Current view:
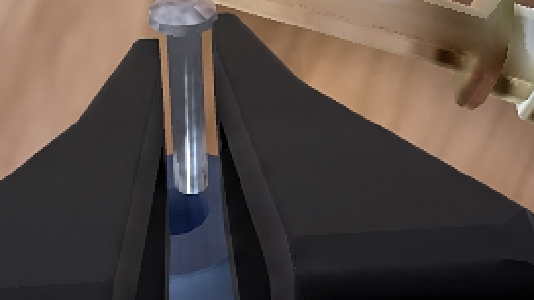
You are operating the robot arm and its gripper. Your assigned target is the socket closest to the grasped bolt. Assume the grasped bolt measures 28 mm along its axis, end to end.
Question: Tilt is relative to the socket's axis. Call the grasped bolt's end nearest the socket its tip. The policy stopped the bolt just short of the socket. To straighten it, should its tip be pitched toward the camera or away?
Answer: Its tip should be pitched away from the camera.
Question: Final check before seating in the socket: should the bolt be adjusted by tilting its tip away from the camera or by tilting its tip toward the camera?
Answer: It should be adjusted by tilting its tip 8° away from the camera.
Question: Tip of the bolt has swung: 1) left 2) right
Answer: 1
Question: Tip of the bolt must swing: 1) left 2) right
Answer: 2
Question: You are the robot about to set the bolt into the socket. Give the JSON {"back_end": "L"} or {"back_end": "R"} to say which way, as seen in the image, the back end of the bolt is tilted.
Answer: {"back_end": "R"}
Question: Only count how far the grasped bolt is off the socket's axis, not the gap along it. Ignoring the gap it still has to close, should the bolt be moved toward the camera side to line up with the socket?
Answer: No
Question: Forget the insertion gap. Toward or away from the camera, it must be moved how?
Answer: Away from the camera
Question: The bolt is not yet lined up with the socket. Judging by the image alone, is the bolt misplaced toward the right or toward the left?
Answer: Toward the right
